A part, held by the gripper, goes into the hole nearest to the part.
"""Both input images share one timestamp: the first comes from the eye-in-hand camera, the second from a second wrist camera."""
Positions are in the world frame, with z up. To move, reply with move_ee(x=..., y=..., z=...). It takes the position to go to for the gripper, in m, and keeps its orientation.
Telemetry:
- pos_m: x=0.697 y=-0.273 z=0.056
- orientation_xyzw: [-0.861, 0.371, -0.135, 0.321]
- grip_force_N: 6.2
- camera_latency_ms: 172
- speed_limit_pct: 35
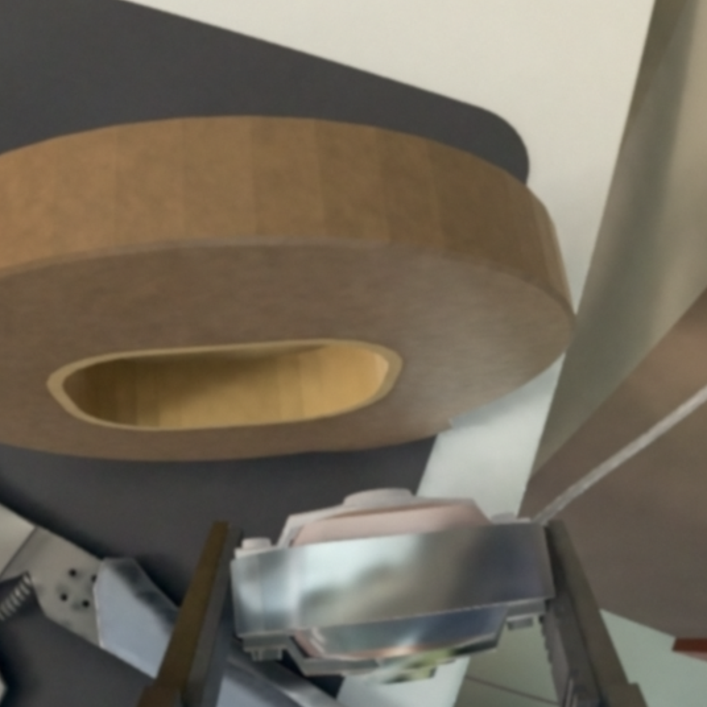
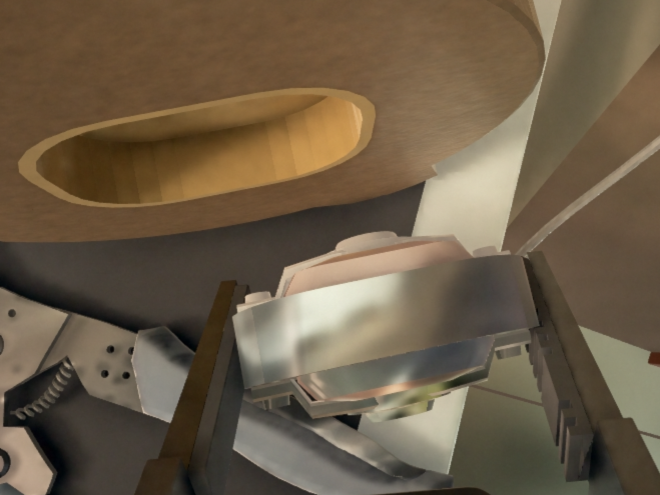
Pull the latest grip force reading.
6.2 N
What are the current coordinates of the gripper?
x=0.697 y=-0.273 z=0.056
